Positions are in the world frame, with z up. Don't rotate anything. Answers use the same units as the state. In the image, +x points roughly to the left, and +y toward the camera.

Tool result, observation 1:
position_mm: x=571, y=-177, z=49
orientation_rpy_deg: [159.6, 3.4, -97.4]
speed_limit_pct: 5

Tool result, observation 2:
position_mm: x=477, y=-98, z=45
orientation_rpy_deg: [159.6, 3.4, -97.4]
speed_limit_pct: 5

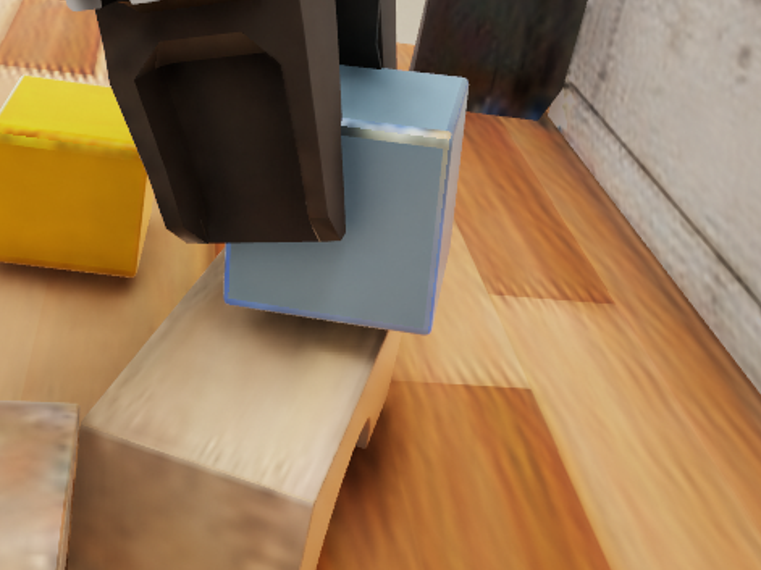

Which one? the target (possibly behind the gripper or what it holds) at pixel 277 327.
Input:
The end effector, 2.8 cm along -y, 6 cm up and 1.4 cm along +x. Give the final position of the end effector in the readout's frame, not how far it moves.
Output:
x=491, y=-126, z=105
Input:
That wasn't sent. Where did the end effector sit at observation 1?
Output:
x=571, y=-177, z=49
